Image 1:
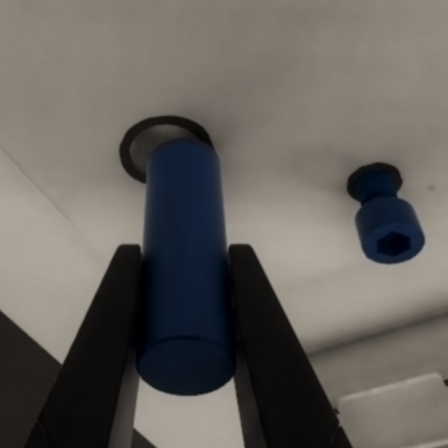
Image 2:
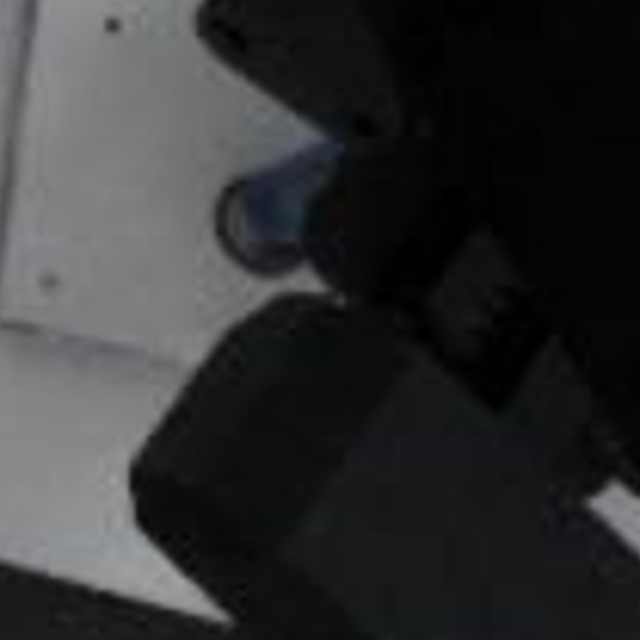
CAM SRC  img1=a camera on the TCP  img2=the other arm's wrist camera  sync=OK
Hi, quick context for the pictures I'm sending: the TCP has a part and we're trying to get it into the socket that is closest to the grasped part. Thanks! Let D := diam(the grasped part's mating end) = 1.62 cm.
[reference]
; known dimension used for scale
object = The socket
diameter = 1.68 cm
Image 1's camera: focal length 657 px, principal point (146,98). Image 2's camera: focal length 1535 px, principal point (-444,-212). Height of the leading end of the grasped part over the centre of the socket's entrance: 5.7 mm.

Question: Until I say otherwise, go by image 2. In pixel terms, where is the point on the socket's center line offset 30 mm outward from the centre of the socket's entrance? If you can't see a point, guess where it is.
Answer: (320,205)
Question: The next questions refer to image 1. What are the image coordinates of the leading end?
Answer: (183,165)
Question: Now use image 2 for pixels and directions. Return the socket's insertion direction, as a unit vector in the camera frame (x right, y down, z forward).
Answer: [0.03, 0.40, 0.92]
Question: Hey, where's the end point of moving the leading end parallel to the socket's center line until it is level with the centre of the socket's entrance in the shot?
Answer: (267,207)
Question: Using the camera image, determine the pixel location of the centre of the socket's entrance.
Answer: (263,226)
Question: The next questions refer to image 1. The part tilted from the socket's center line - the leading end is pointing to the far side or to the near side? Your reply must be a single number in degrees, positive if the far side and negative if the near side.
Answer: 1
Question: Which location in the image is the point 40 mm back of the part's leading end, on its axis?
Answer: (185,316)
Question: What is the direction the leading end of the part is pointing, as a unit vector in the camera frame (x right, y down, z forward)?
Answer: [0.04, -0.56, 0.82]
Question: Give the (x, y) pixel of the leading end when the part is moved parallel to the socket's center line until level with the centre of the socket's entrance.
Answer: (183,148)
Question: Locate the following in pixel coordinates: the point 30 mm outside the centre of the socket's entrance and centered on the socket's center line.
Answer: (162,254)
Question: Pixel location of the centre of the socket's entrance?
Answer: (166,153)
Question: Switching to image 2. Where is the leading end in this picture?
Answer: (278,203)
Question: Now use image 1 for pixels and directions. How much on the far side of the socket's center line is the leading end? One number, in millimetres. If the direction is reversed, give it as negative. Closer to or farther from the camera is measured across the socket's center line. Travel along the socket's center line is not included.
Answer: -1.7
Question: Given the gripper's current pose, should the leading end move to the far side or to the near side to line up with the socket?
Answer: Far side
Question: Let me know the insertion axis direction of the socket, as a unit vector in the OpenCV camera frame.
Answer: [0.05, -0.58, 0.81]
